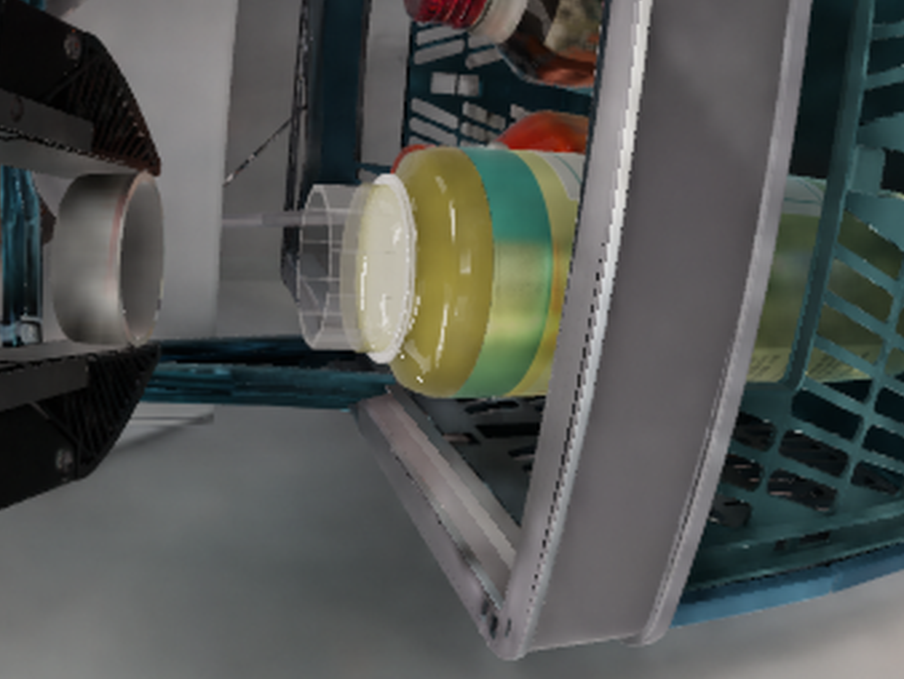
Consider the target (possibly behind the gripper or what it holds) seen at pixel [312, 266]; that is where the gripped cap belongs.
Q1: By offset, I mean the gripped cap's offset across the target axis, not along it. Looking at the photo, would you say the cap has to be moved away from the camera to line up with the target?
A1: No

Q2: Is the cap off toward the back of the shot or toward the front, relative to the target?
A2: Toward the back

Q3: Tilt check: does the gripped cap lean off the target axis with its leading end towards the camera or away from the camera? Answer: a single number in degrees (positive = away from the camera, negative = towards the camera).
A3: -16

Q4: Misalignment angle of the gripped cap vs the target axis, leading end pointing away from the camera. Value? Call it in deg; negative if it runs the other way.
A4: -16
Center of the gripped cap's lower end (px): (143, 259)
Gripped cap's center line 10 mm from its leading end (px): (102, 258)
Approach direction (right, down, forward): [0.95, 0.01, 0.30]
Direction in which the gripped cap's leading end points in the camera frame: [1.00, 0.04, 0.04]

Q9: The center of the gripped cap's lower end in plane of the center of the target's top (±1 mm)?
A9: No
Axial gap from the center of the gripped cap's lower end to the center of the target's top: 34 mm
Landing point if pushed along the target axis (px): (292, 263)
